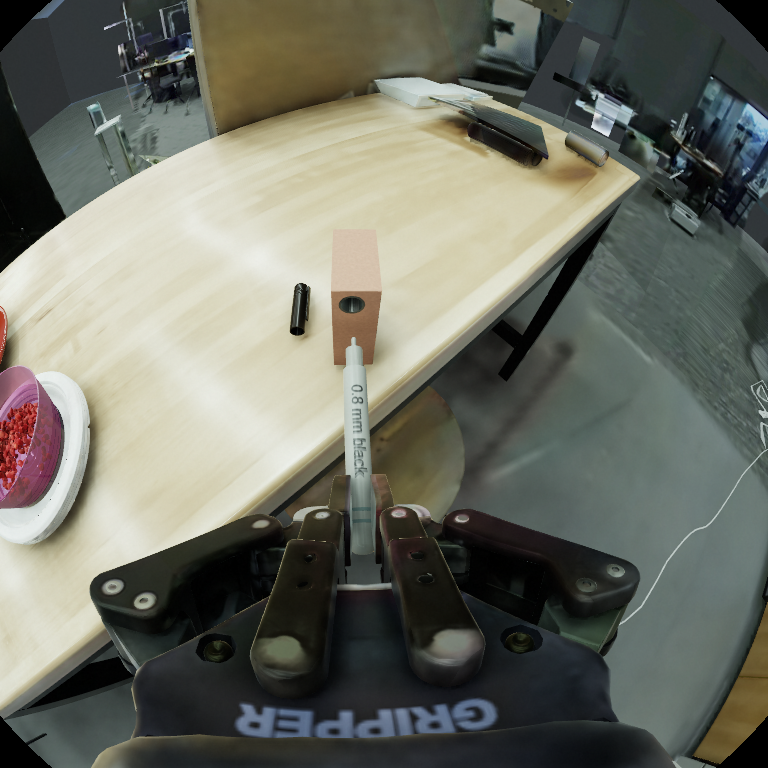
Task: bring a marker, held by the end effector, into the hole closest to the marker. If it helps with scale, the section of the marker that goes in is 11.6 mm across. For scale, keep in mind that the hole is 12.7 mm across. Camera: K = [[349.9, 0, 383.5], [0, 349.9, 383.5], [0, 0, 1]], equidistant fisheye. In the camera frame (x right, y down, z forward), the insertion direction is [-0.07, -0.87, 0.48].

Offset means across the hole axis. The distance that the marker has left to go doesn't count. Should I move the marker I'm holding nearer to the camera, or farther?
I should move it farther.
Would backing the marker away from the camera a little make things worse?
No
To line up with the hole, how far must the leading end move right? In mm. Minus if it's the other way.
-0.5
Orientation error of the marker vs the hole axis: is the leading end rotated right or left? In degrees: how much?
0°
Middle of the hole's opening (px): (351, 305)
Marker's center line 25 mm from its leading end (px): (355, 378)
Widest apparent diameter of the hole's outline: 22 px
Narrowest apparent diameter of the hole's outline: 14 px
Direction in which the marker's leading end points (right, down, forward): [-0.07, -0.88, 0.47]
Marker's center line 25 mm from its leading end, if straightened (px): (355, 377)
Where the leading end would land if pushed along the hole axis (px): (352, 302)
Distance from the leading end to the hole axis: 2.1 mm
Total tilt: 0°
